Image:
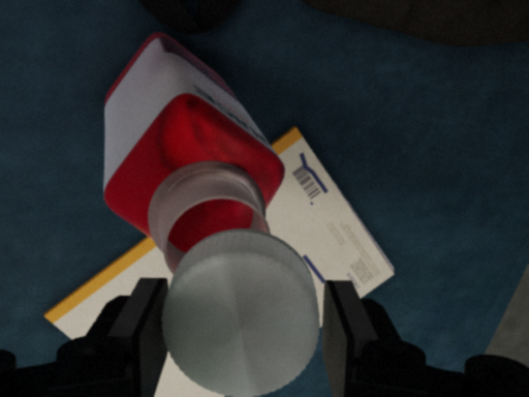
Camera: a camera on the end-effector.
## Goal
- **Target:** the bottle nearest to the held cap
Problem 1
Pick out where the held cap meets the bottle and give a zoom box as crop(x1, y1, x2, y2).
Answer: crop(70, 107, 360, 397)
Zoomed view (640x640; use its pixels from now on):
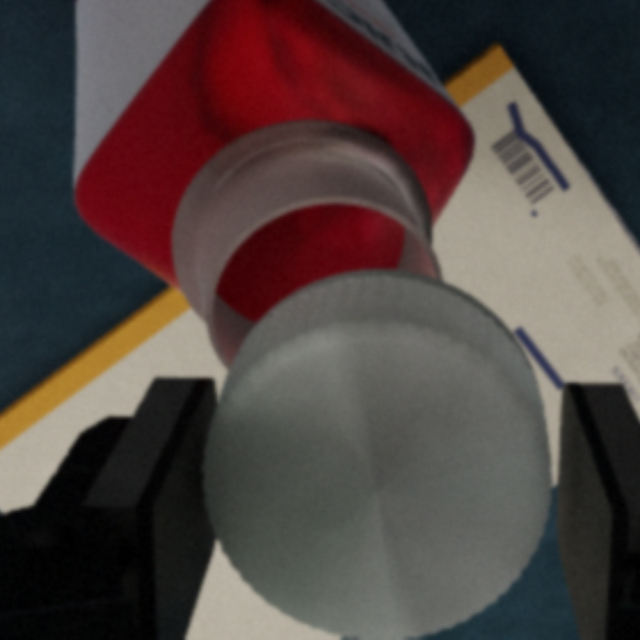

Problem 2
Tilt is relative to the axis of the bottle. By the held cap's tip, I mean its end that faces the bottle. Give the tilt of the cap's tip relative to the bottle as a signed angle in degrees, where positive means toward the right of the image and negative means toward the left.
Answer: +10°

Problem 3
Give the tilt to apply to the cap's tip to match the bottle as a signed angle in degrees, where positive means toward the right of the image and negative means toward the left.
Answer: -10°

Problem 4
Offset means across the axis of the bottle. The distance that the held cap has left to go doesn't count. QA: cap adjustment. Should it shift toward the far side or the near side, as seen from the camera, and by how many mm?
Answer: Near side, 4 mm

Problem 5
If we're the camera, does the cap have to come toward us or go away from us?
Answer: toward us

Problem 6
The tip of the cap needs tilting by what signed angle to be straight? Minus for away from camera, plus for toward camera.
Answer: +15°

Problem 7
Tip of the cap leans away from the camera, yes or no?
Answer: Yes

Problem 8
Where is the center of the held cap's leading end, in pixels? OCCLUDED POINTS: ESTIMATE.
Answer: [383, 421]

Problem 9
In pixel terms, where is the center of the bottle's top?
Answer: [327, 306]

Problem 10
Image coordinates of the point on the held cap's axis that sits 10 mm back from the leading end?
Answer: [380, 456]

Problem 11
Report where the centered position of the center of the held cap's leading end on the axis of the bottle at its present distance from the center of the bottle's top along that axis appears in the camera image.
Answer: [361, 401]

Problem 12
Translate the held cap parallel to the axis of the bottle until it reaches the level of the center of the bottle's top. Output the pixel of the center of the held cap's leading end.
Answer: [347, 326]
